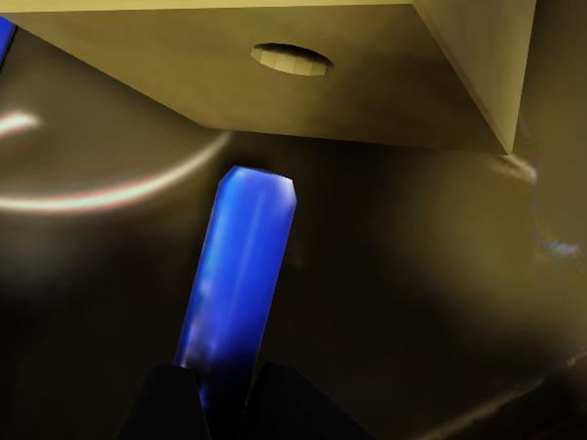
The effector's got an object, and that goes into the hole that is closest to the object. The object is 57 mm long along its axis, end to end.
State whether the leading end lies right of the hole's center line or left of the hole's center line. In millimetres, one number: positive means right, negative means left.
-0.4
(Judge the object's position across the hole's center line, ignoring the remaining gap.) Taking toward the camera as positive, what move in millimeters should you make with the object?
-2.9 mm
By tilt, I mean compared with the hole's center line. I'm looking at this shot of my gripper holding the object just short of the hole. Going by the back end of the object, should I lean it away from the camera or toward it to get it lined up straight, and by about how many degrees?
Toward the camera, 9.1°
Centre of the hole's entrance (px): (291, 60)
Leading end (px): (264, 169)
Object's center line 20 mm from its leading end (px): (207, 393)
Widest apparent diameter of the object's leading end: 74 px
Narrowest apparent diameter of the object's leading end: 1 px
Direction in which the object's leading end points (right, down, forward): [0.24, -0.97, 0.00]
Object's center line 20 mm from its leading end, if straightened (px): (212, 405)
